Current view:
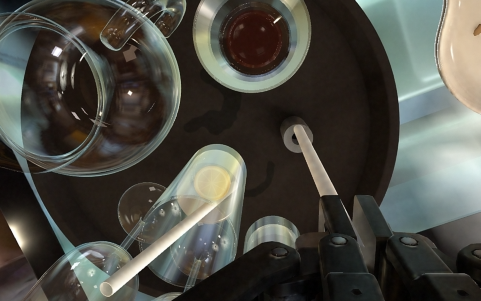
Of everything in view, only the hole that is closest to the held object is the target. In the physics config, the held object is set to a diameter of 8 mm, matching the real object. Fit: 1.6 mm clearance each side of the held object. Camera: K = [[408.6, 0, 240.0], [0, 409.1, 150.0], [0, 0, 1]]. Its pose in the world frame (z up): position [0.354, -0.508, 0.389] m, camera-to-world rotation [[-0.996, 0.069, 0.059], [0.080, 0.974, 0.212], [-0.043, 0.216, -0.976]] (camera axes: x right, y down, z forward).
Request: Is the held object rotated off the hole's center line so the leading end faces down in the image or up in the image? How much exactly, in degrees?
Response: up, 3 deg
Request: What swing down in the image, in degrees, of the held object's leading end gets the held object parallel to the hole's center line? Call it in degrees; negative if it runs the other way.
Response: 3
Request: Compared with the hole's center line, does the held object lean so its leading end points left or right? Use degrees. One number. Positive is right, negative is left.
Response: 0
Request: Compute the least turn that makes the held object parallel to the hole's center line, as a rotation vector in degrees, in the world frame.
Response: [3, 0, 0]
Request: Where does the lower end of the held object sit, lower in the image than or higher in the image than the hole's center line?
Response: higher
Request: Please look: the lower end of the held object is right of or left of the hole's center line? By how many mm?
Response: left, 0.8 mm
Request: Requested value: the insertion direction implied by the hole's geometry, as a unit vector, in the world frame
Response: [0.00, 0.00, -1.00]
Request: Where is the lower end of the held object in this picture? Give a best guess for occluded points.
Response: (298, 129)
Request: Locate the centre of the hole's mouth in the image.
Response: (298, 138)
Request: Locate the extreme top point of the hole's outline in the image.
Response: (298, 131)
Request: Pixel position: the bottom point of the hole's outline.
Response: (298, 144)
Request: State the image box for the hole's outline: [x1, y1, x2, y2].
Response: [291, 132, 304, 144]
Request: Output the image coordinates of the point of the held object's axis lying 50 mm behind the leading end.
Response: (305, 144)
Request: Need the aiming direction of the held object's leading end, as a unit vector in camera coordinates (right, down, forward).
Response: [0.03, -0.27, 0.96]
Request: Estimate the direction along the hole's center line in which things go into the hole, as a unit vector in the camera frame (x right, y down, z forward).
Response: [0.04, -0.22, 0.98]
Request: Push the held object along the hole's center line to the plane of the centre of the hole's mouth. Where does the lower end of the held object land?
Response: (297, 127)
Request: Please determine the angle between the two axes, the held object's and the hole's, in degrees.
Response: 3 deg
